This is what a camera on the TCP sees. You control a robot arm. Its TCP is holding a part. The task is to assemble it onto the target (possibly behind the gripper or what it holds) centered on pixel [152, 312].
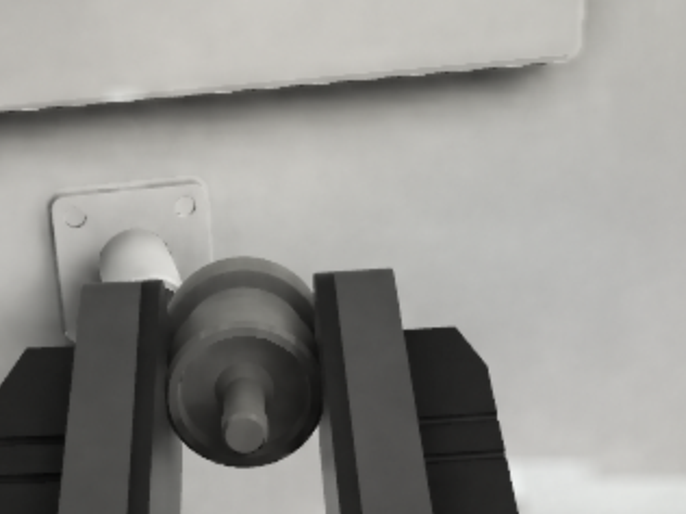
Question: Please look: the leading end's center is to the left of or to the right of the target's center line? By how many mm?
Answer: 7.6 mm right

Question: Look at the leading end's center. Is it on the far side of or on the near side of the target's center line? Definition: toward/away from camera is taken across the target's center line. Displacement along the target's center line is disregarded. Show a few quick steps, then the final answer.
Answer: Leading end at (244, 330), target at (152, 312)
Gap along the axis ≈ 20.1 mm
Pushed straight on, it lands at (208, 258)
Its miss has a component of 29.0 px to the near side
Scale that way ≈ 8.9 px/mm
Offset = 29.0 / 8.9 = 3.3 mm
Final answer: near side

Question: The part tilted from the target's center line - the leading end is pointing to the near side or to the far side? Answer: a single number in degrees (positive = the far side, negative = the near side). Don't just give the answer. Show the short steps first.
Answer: Leading end at (244, 330)
20 mm back along its center line: (244, 423)
If it were straight, that would be at (289, 423)
The difference has a component of 14.6 px to the near side
At about 10.87 px/mm, that's 14.6 / 10.87 = 1.3 mm
Its back end leans asin(1.3 / 20) = 4° that way, so its leading end points to the far side
Final answer: +4

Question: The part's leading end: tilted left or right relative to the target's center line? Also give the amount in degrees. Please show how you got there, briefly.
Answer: Leading end at (244, 330)
20 mm back along its center line: (244, 423)
If it were straight, that would be at (289, 423)
The difference has a component of 41.4 px left
At about 12.34 px/mm, that's 41.4 / 12.34 = 3.4 mm
Its back end leans asin(3.4 / 20) = 10° that way, so its leading end points right
Final answer: 10° right

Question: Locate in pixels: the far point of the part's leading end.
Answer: (270, 398)

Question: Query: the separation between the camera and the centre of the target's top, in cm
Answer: 16.0 cm

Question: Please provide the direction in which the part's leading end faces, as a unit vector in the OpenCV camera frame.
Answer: [-0.03, -0.45, 0.89]

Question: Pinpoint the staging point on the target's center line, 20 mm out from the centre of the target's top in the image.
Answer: (180, 390)

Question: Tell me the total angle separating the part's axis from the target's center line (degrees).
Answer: 10
